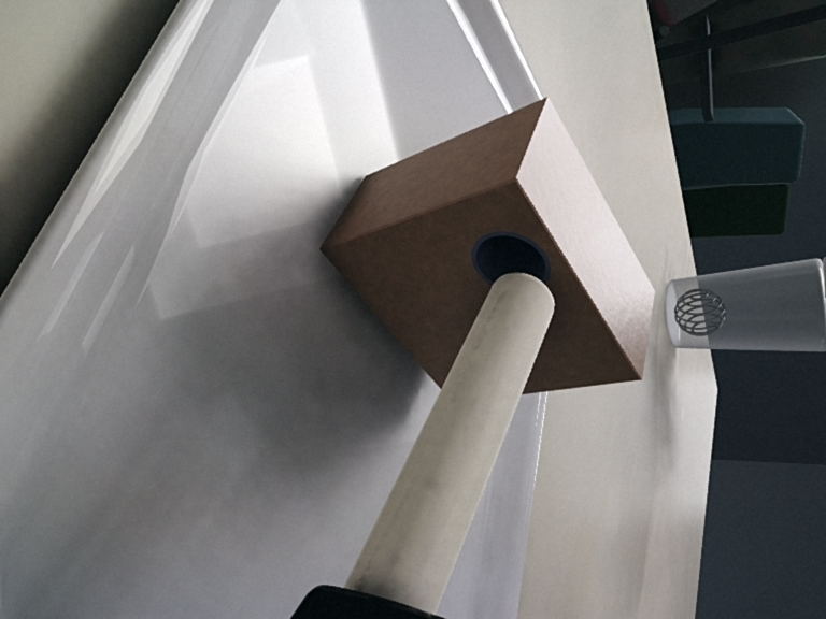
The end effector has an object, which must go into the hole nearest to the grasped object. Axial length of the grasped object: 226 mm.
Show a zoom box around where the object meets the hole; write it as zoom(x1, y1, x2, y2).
zoom(360, 190, 730, 560)
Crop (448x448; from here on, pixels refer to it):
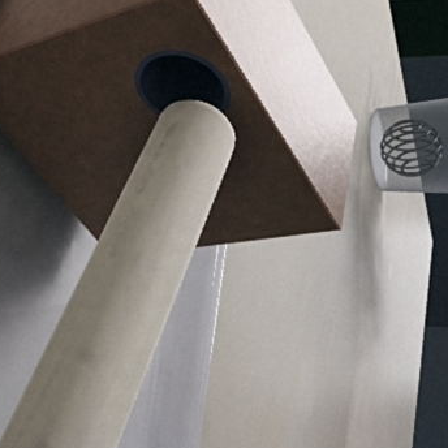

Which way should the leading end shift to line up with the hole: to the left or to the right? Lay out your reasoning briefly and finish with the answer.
Leading end at (200, 124), hole at (181, 89)
Gap along the axis ≈ 6.0 mm
Pushed straight in, it lands at (207, 101)
Its miss has a component of 28.1 px to the right
Scale that way ≈ 5.53 px/mm
Offset = 28.1 / 5.53 = 5.1 mm
Answer: Left

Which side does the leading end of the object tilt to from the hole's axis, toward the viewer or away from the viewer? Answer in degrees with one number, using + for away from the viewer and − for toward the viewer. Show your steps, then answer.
If it were straight, the object would be seen about 47° from end-on
It's seen about 46° from end-on
Its back end leans 47 - 46 = 1° toward the viewer, so its leading end points away from the viewer
Answer: 1

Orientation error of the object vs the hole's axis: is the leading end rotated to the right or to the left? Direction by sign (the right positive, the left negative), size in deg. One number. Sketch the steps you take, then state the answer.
Leading end at (200, 124)
50 mm back along its center line: (95, 361)
If it were straight, that would be at (120, 374)
The difference has a component of 28.1 px to the left
At about 7.26 px/mm, that's 28.1 / 7.26 = 3.9 mm
Its back end leans asin(3.9 / 50) = 4° that way, so its leading end points to the right
Answer: 4

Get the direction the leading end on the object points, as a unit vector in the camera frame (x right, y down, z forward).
[0.40, -0.68, 0.62]

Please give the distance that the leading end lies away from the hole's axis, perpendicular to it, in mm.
5.2

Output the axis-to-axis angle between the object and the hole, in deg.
5
